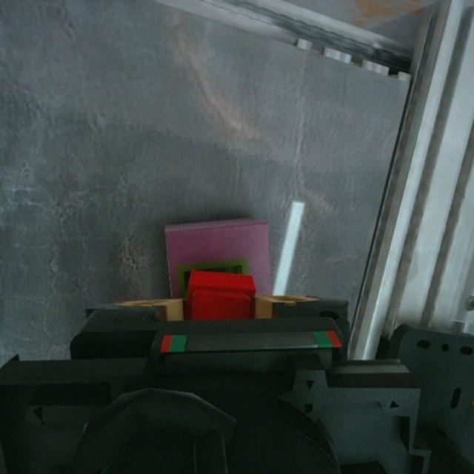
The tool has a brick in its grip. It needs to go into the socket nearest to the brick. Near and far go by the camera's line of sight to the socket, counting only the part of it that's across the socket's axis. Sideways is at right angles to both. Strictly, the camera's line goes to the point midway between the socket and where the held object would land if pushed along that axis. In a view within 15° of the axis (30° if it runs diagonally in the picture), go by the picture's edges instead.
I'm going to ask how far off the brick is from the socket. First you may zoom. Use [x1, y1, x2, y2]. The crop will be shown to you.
[160, 250, 290, 380]
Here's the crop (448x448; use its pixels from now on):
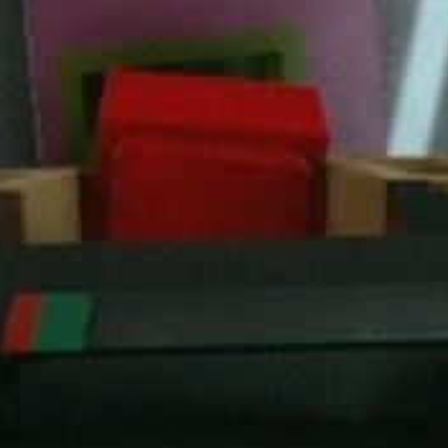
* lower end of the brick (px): [204, 175]
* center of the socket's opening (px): [190, 160]
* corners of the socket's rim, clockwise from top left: [79, 73], [282, 50], [295, 243], [98, 271]
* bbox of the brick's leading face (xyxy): [92, 68, 318, 277]
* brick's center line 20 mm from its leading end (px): [204, 235]
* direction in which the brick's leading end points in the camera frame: [-0.05, -0.24, 0.97]
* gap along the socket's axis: 9.3 mm
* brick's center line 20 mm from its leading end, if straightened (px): [227, 219]
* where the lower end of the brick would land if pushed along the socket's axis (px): [194, 158]
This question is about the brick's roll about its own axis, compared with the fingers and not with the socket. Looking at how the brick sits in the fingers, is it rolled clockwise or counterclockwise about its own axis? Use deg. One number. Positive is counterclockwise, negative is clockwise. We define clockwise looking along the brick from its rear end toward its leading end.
-6
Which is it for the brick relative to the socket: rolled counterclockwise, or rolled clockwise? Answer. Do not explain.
clockwise
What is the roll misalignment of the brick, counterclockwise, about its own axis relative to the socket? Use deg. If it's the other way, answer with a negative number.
-9
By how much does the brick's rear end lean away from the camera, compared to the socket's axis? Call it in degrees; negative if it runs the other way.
2
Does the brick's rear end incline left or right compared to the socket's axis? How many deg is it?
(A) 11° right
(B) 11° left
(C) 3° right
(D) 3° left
B
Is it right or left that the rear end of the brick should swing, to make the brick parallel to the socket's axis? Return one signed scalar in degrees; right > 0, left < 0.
11
